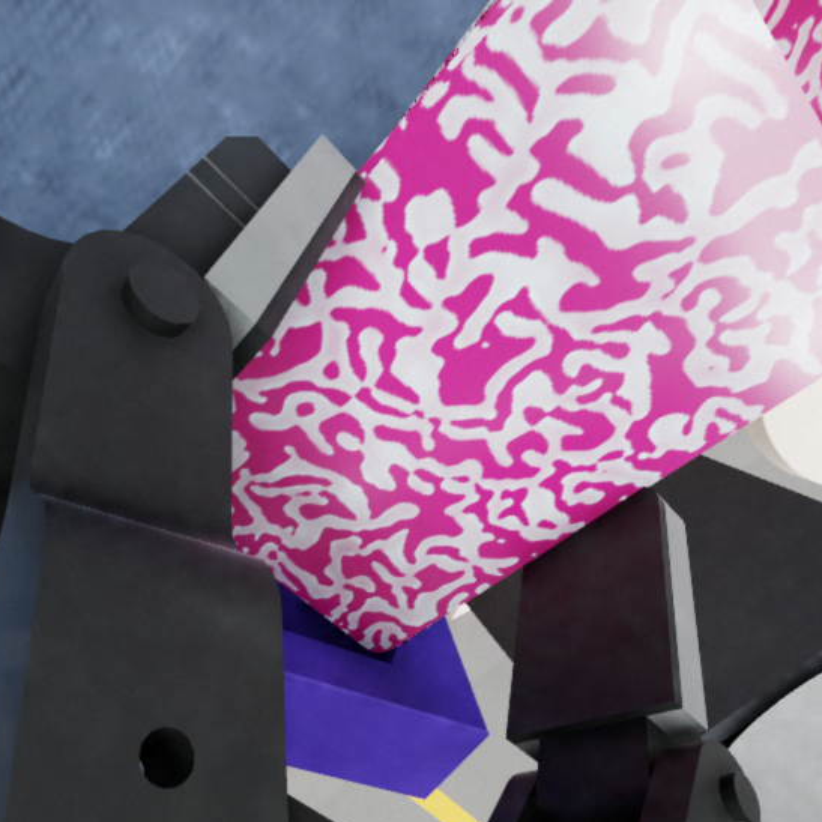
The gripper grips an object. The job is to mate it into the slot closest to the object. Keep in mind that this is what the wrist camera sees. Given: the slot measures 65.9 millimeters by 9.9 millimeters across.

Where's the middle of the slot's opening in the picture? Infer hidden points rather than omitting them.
(245, 600)
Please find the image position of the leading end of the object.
(265, 565)
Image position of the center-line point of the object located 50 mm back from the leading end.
(495, 360)
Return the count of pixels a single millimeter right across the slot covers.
5.5
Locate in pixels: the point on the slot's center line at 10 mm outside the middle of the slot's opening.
(268, 560)
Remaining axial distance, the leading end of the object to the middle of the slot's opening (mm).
9 mm
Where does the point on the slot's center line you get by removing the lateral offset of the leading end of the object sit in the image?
(265, 565)
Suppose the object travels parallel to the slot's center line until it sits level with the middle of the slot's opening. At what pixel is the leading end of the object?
(245, 600)
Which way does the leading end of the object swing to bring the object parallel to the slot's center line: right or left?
right
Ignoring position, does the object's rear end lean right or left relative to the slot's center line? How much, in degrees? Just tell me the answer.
right, 16 degrees
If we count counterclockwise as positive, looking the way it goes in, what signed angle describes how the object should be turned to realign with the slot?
8°
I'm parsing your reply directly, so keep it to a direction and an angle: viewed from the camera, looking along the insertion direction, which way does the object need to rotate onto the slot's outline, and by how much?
counterclockwise 8°
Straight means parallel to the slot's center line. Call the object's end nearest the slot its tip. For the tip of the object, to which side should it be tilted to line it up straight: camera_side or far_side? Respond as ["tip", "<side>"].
["tip", "camera_side"]
